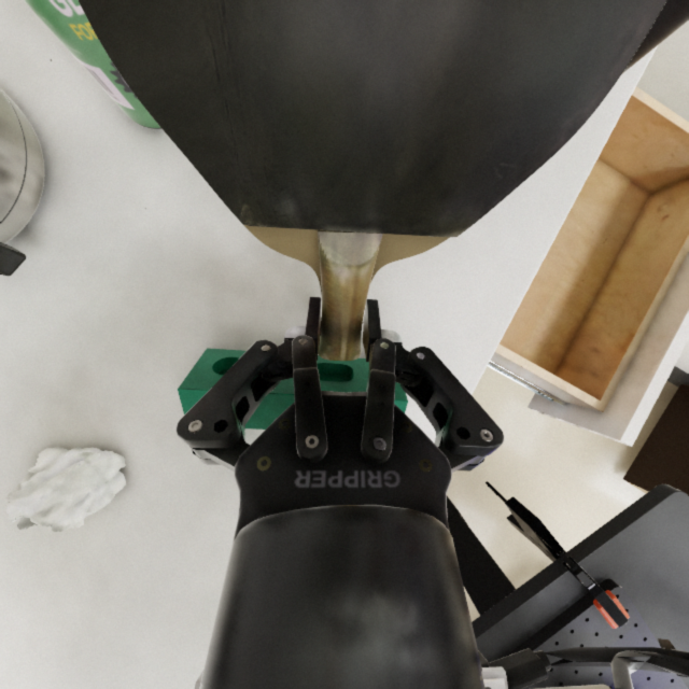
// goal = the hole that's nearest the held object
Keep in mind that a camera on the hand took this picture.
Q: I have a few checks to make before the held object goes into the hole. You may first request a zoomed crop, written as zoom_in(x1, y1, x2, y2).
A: zoom_in(240, 210, 480, 450)
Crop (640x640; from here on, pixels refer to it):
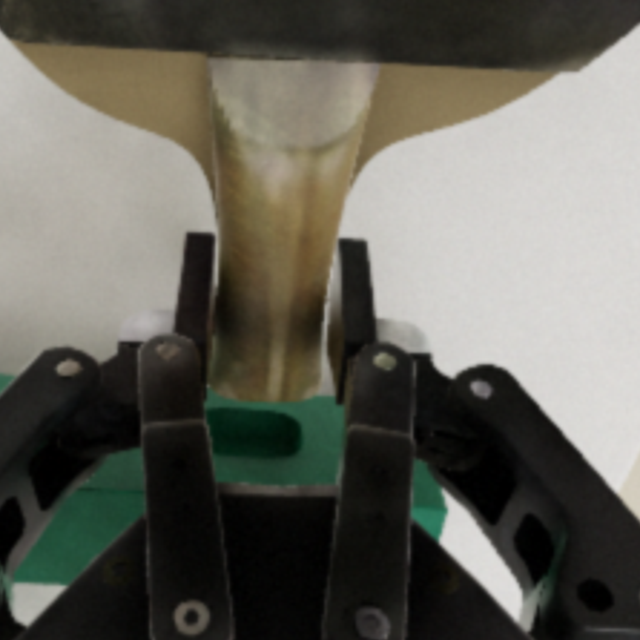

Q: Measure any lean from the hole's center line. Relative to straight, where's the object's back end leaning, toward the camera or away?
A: It's leaning toward the camera.

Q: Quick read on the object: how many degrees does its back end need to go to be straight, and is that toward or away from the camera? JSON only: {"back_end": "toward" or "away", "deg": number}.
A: {"back_end": "away", "deg": 23}

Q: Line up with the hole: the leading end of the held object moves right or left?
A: Left

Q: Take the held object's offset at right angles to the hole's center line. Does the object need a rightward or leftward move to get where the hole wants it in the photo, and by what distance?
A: Leftward, 3 mm

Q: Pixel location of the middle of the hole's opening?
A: x=244, y=431

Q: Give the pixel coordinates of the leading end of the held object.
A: x=262, y=372

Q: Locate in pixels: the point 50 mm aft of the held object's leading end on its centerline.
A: x=276, y=247

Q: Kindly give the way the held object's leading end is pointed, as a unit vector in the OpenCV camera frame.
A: [-0.08, 0.58, 0.81]

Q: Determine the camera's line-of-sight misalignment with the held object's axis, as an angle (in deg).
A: 34 degrees

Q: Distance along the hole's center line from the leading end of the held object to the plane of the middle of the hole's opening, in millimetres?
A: 21 mm

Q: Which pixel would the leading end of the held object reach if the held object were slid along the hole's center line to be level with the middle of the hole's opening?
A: x=256, y=431
